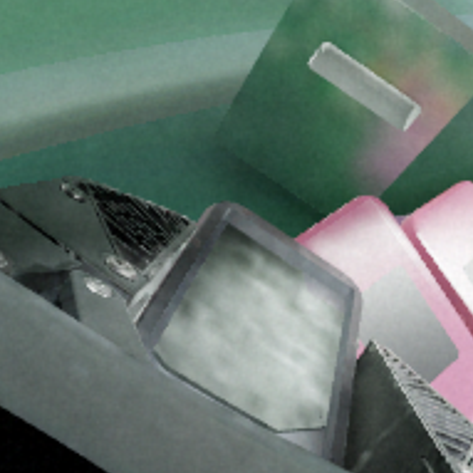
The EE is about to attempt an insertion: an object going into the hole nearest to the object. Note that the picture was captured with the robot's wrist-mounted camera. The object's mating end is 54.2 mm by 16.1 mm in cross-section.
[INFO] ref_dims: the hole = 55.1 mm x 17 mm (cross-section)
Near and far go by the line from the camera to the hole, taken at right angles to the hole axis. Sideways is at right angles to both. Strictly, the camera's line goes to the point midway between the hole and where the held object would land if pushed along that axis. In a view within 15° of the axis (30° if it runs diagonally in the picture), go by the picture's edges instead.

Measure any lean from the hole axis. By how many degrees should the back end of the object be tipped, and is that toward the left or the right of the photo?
3°, toward the left.
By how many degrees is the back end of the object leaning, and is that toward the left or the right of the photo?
3°, toward the right.
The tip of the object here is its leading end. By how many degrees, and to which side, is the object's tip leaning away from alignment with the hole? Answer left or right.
3 degrees, left
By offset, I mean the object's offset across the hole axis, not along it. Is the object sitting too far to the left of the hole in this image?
No
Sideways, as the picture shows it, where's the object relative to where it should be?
Too far right
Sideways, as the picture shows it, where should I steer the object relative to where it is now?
Further left
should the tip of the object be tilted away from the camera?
no
